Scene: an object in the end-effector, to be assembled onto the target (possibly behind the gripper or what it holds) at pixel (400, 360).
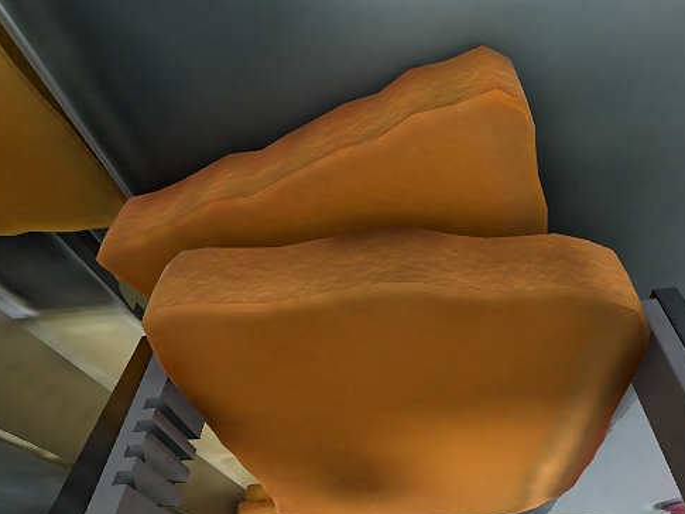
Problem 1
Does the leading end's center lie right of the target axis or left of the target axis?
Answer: Right

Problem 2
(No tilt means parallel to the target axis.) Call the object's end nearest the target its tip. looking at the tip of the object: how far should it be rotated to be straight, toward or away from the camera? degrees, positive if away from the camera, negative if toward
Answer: -4°

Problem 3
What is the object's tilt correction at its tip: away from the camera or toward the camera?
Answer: The tip needs 4° toward the camera.

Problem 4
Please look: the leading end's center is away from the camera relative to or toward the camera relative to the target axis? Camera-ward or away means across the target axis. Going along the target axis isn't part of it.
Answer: Away

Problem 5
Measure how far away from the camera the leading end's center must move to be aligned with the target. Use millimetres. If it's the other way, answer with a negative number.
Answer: -9.6
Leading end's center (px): (416, 404)
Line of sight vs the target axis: 55 deg
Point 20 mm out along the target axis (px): (403, 444)
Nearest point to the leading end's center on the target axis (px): (401, 383)
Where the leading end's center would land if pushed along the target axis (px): (414, 383)
